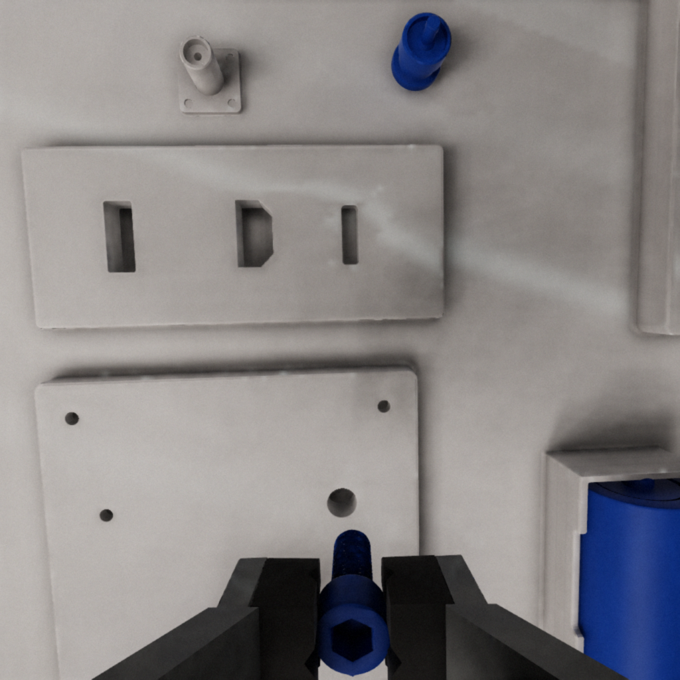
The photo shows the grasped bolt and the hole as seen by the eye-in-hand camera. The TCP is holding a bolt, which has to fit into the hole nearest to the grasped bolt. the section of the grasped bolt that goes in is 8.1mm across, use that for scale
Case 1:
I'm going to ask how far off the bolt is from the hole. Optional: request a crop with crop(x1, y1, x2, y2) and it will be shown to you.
crop(210, 370, 520, 680)
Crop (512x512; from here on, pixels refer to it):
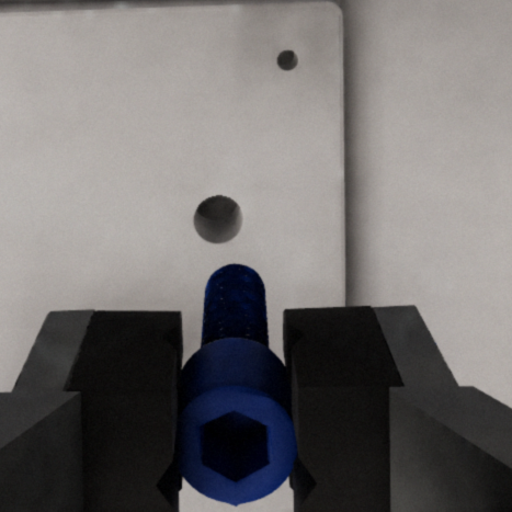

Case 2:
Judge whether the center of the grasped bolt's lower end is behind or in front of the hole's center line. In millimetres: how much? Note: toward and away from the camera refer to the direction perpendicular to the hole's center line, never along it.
In front, 6.3 mm

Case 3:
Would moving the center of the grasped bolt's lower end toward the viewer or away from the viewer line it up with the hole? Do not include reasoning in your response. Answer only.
Away

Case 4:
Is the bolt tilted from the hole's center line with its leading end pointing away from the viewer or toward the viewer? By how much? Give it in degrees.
Away, 1°

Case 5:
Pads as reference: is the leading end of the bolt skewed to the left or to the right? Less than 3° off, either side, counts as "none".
none

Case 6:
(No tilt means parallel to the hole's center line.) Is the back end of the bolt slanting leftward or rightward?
It slants leftward.

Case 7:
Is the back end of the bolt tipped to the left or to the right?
left

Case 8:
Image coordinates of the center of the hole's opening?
[218, 219]

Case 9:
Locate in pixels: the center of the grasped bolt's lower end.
[235, 290]

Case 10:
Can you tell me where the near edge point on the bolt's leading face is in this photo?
[230, 261]

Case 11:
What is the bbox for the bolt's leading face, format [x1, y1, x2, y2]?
[205, 261, 264, 318]

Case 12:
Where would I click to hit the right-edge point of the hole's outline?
[242, 215]

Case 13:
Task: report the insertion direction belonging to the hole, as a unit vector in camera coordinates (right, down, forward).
[-0.06, -0.09, 0.99]

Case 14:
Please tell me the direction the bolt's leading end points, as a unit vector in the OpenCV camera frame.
[0.03, -0.09, 1.00]

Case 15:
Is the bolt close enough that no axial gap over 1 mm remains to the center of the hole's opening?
No

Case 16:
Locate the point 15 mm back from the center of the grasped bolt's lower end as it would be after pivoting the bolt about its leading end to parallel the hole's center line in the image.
[246, 360]

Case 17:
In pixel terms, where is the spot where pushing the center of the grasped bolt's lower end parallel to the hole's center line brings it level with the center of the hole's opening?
[218, 186]
